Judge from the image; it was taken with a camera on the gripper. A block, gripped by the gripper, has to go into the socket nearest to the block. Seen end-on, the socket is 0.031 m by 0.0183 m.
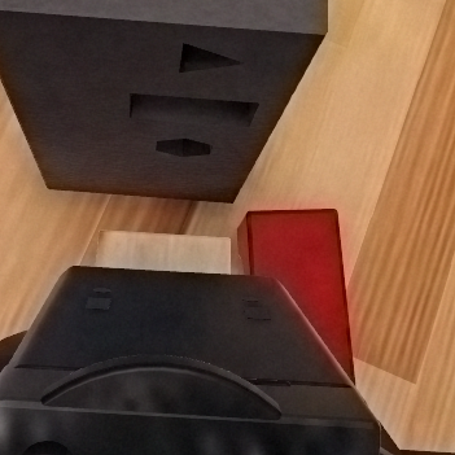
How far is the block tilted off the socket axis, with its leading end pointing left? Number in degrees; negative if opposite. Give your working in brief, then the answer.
Leading end at (163, 246)
10 mm back along its center line: (160, 288)
If it were straight, that would be at (160, 292)
The difference has a component of 0.6 px right
At about 4.63 px/mm, that's 0.6 / 4.63 = 0.1 mm
Its back end leans asin(0.1 / 10) = 1° that way, so its leading end points left
Answer: 1
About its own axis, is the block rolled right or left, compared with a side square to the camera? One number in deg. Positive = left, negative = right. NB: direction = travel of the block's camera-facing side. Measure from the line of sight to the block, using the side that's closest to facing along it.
-1
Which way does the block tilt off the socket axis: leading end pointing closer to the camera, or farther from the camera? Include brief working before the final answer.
If it were straight, the block would be seen about 80° from end-on
It's seen about 64° from end-on
Its back end leans 80 - 64 = 16° closer to the camera, so its leading end points farther from the camera
Answer: farther
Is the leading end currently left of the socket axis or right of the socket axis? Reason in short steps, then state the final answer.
Leading end at (163, 246), socket at (191, 110)
Gap along the axis ≈ 35.4 mm
Pushed straight in, it lands at (173, 97)
Its miss has a component of 19.3 px left
Scale that way ≈ 4.12 px/mm
Offset = 19.3 / 4.12 = 4.7 mm
Answer: left
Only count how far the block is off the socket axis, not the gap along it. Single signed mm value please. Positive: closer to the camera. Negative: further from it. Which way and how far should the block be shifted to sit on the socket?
-8.5
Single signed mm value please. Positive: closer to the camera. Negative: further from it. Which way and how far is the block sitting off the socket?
8.5
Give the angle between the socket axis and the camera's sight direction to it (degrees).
70 degrees
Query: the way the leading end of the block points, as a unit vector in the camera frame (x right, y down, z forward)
[0.06, -0.80, 0.60]
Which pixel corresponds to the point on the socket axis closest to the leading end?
(183, 254)
